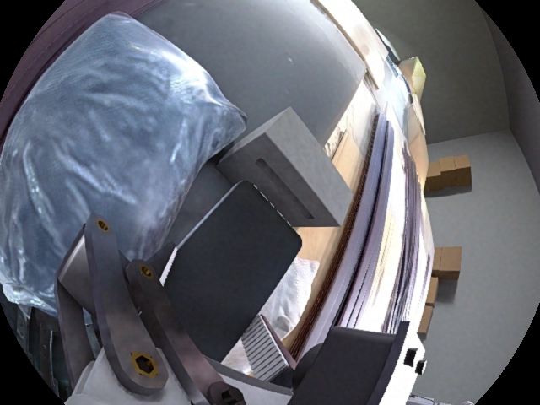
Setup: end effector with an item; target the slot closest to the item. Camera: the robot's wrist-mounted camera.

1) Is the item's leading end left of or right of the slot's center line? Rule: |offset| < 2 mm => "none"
none
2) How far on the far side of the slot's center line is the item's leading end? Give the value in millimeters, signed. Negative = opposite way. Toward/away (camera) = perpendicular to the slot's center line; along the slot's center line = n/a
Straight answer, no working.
-4.3
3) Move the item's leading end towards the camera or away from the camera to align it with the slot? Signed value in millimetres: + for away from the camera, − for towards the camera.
4.3
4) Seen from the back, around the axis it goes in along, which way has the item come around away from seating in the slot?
Counterclockwise
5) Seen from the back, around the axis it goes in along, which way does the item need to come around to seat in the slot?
Clockwise
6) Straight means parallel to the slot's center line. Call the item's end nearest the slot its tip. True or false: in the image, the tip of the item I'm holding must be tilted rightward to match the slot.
False
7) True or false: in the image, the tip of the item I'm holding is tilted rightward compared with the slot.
True
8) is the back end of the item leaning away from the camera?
no
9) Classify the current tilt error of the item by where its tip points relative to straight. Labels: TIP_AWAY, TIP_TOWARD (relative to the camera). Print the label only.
TIP_AWAY
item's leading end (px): [275, 211]
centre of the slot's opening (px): [286, 191]
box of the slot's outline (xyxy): [253, 157, 315, 219]
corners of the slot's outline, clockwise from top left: [253, 161], [261, 157], [315, 218], [306, 219]
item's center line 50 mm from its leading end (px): [237, 260]
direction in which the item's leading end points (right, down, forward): [0.54, -0.67, 0.51]
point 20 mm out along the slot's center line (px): [275, 209]
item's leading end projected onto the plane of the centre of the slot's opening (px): [288, 190]
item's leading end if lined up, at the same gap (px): [273, 212]
